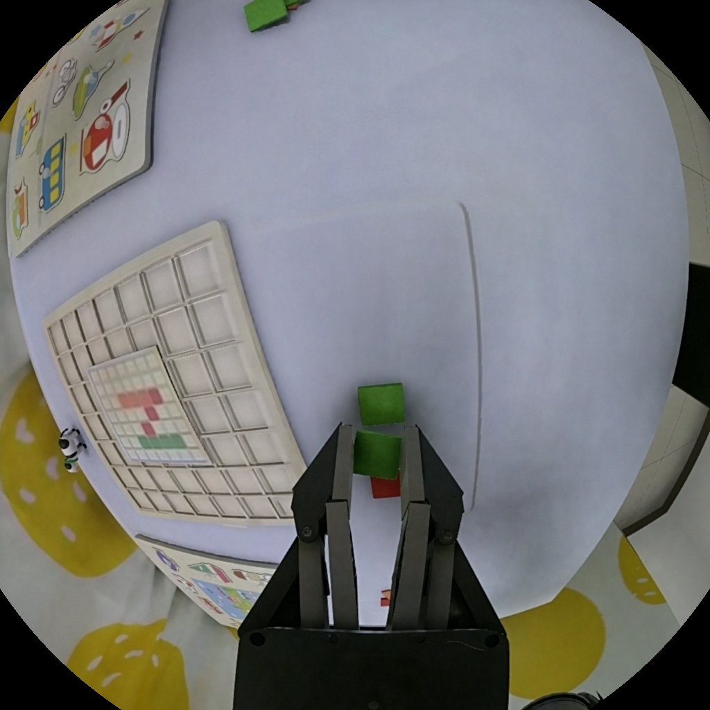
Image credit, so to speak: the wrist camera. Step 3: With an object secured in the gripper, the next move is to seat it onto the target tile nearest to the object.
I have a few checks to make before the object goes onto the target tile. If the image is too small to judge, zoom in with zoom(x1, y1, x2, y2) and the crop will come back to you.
zoom(280, 330, 440, 490)
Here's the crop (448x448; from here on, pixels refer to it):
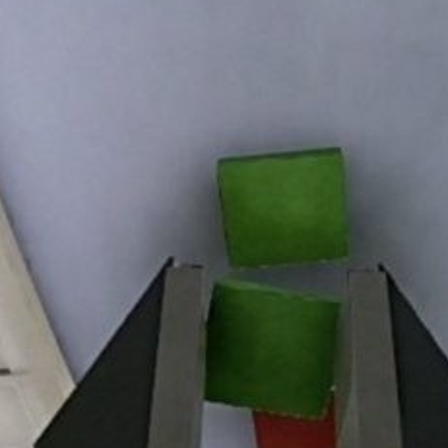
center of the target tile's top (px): (284, 213)
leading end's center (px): (271, 347)
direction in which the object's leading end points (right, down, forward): [0.05, -0.20, 0.98]
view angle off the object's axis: 31°
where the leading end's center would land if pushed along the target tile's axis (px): (268, 268)

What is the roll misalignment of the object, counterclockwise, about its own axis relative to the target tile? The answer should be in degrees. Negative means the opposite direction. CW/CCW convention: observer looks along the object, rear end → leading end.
-17

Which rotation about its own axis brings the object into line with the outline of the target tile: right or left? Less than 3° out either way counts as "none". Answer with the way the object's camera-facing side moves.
left

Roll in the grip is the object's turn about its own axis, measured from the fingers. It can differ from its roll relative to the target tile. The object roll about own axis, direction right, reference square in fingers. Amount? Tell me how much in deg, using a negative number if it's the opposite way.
10

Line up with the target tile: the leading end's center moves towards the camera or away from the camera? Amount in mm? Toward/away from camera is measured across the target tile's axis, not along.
13.3 mm towards

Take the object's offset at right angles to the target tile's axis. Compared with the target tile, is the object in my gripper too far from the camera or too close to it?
It's too far from the camera.

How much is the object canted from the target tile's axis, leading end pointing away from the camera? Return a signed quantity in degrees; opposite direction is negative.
9

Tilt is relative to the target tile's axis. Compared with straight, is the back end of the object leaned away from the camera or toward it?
Toward the camera
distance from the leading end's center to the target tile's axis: 13.9 mm
